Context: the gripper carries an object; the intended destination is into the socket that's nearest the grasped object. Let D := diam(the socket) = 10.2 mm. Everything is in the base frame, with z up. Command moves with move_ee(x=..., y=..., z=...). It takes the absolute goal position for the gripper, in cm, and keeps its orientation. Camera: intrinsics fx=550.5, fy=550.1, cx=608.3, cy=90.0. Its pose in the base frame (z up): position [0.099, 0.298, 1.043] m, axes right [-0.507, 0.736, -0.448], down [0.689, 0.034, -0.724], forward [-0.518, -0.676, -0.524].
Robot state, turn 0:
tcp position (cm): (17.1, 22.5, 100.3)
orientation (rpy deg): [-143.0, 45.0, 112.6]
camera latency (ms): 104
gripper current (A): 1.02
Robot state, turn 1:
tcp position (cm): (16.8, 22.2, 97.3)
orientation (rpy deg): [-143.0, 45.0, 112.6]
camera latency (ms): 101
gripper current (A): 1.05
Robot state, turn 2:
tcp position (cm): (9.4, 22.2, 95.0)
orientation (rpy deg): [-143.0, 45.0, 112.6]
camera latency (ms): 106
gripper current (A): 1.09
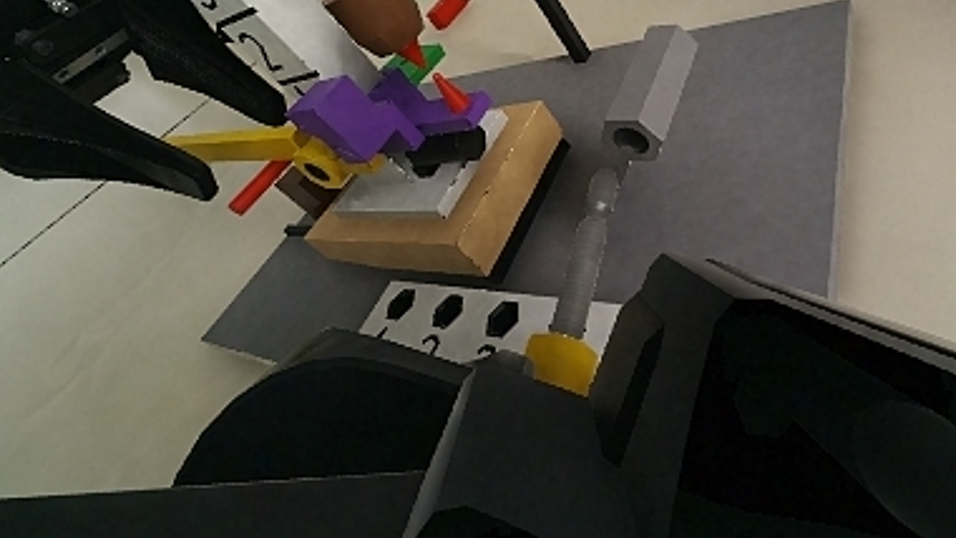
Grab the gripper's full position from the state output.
(9.4, 22.2, 95.0)
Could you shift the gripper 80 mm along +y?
move_ee(x=9.4, y=30.2, z=95.0)
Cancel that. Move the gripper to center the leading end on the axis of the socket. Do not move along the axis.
move_ee(x=9.3, y=22.6, z=95.1)
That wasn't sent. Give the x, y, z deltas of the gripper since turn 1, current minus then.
(-7.4, 0.0, -2.3)
